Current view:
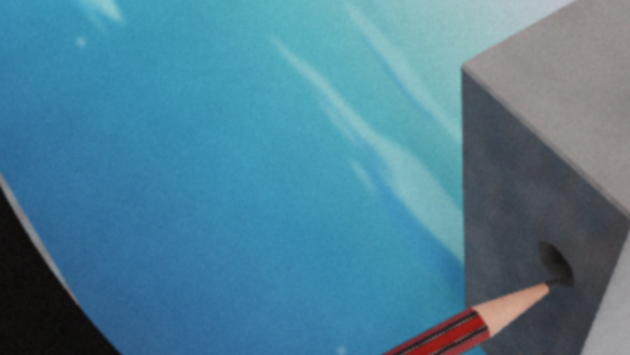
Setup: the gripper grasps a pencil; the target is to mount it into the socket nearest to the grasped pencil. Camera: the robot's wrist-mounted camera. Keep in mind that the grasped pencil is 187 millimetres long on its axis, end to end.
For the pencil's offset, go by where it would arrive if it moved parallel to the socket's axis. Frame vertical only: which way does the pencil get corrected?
Toward the top

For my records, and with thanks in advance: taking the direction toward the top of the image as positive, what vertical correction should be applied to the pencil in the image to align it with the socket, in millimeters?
+3.1 mm

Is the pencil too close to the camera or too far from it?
Too close

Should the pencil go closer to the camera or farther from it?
Farther

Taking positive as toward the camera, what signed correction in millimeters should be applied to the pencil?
-2.5 mm
